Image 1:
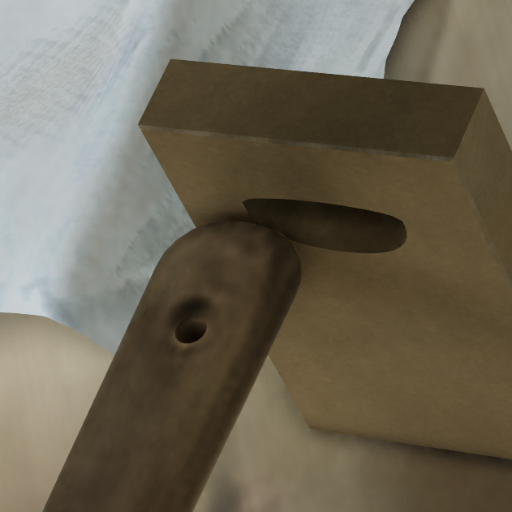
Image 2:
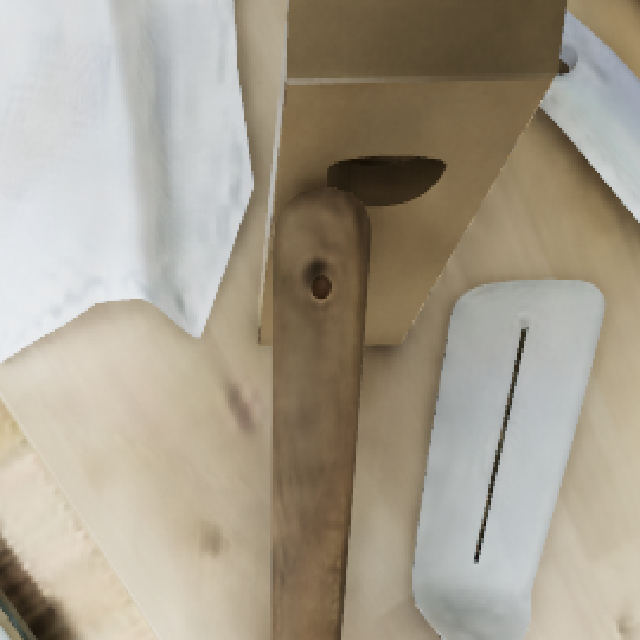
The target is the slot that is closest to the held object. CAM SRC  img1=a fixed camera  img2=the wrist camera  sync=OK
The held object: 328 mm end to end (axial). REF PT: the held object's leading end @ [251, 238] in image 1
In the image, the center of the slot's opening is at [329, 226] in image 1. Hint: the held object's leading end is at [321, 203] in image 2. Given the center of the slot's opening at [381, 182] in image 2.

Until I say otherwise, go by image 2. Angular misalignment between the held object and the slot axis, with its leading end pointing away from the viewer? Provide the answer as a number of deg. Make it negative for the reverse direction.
1
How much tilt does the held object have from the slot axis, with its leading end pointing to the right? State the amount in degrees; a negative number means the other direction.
0
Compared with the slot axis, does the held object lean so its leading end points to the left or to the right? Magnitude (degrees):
0°
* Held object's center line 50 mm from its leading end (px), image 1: [143, 467]
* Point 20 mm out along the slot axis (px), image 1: [287, 318]
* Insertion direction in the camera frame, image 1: [0.36, -0.79, 0.51]
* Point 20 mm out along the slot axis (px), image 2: [376, 267]
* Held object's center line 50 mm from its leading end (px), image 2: [313, 397]
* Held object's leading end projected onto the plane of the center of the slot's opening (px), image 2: [322, 194]
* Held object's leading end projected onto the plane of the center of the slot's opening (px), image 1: [256, 228]
